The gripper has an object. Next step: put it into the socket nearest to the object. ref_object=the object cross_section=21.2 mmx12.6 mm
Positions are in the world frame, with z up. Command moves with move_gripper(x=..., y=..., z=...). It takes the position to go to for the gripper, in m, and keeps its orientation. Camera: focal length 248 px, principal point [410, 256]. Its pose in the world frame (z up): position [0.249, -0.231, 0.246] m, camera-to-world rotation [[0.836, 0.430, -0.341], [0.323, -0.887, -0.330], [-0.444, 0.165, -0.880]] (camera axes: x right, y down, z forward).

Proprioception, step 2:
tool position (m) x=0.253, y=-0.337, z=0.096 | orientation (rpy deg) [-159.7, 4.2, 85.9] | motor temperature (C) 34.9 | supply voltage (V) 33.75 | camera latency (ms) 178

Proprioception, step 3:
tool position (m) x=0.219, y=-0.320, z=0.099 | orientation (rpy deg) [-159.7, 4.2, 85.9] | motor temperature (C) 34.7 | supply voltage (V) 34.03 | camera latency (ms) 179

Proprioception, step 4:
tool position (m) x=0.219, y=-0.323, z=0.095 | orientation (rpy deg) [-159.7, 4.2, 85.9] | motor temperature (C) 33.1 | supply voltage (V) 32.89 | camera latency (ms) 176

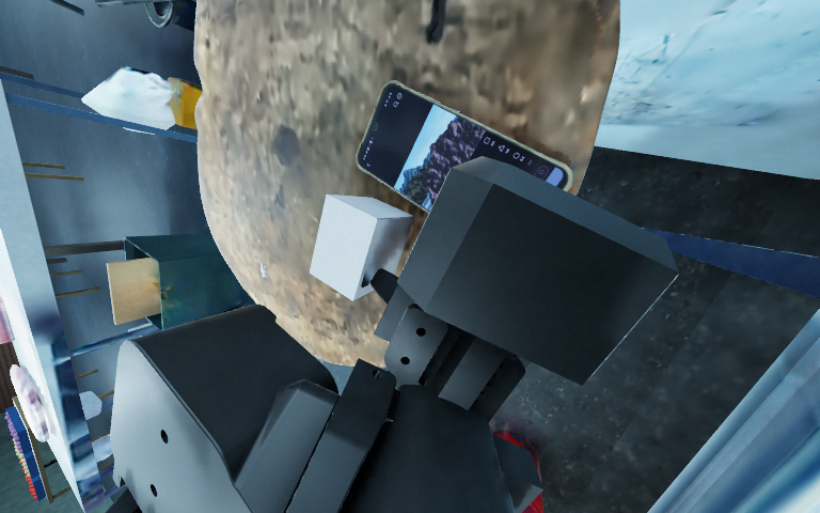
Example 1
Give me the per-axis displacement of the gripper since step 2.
x=-0.034, y=0.014, z=-0.001
